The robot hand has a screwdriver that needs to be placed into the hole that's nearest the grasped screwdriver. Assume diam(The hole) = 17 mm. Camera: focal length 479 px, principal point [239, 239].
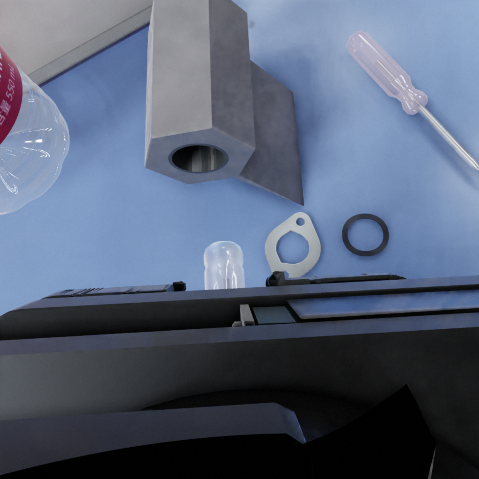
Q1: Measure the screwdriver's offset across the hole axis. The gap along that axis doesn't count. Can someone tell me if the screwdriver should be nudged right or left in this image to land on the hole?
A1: It should be nudged left.
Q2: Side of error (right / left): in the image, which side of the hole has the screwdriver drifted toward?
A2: Right
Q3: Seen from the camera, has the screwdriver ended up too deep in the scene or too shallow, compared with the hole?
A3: Too deep
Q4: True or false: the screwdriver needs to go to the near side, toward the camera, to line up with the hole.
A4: True
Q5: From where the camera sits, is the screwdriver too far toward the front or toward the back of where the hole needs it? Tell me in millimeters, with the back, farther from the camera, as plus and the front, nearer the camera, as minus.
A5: +7 mm
